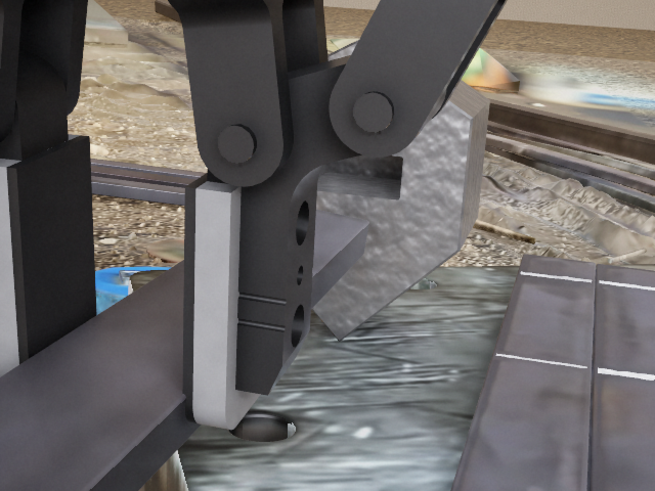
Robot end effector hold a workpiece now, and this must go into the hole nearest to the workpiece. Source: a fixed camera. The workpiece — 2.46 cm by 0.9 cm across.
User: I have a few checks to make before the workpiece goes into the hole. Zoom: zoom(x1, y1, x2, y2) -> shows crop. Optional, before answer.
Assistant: zoom(190, 80, 420, 310)
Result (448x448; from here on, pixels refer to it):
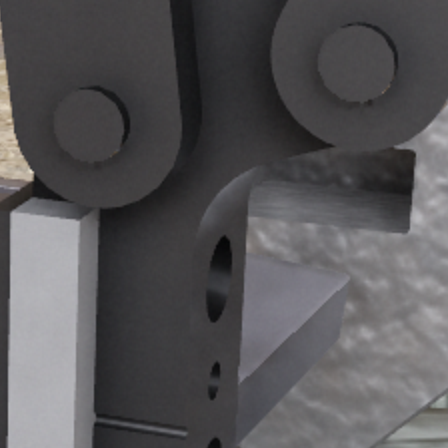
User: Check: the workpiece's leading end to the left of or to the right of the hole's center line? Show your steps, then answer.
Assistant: Leading end at (253, 286), hole at (314, 181)
Gap along the axis ≈ 22.7 mm
Pushed straight in, it lands at (293, 251)
Its miss has a component of 20.3 px to the left
Scale that way ≈ 7.12 px/mm
Offset = 20.3 / 7.12 = 2.9 mm
Answer: Left
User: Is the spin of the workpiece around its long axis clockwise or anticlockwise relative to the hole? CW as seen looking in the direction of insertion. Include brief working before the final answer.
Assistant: Across its leading end, its midline runs from (162, 266) to (345, 307)
Matched to the hole, that would run from (161, 275) to (346, 298)
So it's rolled about 5° clockwise
Answer: Clockwise
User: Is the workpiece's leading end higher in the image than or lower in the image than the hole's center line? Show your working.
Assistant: Leading end at (253, 286), hole at (314, 181)
Gap along the axis ≈ 22.7 mm
Pushed straight in, it lands at (293, 251)
Its miss has a component of 71.1 px toward the bottom of the picture
Scale that way ≈ 7.15 px/mm
Offset = 71.1 / 7.15 = 9.9 mm
Answer: Lower
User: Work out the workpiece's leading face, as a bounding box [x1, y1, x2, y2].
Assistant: [157, 233, 351, 341]
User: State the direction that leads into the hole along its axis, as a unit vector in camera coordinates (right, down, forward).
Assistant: [0.24, -0.23, 0.94]
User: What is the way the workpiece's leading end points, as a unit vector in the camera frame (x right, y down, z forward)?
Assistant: [0.26, -0.23, 0.94]
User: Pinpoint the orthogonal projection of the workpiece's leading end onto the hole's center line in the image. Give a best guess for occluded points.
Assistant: (274, 211)
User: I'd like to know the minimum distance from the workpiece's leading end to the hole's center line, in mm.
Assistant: 10.3 mm
